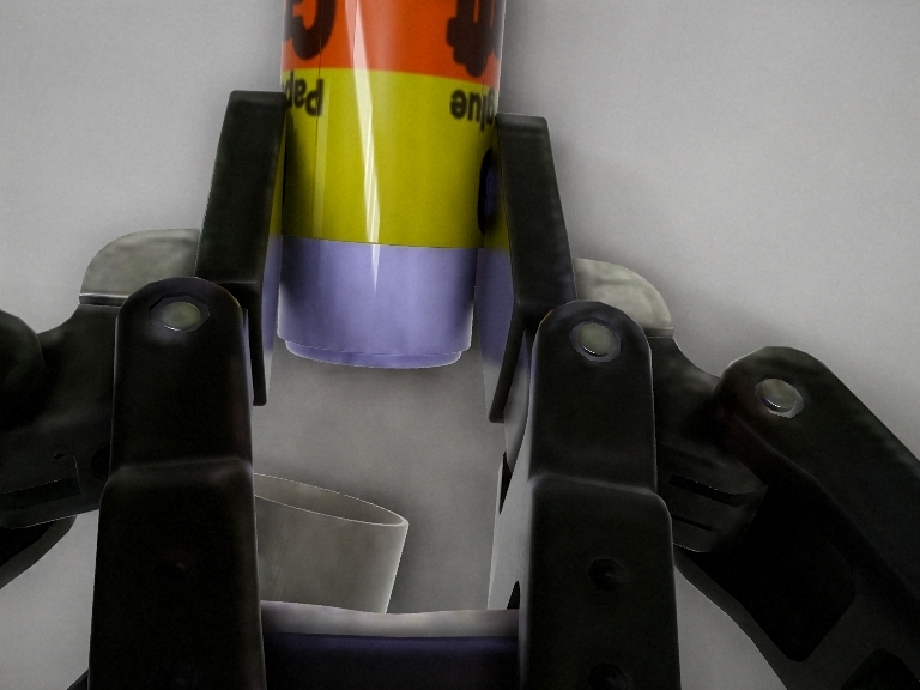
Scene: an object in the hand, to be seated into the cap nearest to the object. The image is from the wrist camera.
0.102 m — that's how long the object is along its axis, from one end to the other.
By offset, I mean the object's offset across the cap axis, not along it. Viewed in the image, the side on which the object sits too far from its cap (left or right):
Right

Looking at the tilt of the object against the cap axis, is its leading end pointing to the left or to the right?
right

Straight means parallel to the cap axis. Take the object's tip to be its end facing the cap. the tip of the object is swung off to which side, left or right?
right

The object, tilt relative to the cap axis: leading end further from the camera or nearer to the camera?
further

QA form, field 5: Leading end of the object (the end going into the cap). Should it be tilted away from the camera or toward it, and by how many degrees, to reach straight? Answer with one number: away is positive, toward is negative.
-10°

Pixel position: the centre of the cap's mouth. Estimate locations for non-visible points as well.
[309, 496]

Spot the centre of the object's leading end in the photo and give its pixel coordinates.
[373, 353]

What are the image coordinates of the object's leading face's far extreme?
[373, 341]

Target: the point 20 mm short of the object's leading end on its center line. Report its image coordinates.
[382, 209]

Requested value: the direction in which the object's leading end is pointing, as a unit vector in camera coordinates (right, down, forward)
[-0.07, 0.99, 0.14]

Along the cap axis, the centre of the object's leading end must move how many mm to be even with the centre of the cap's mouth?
21.6 mm

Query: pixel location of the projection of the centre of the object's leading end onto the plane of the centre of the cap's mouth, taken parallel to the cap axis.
[332, 504]

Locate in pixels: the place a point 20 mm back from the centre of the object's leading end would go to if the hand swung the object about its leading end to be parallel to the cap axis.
[411, 216]
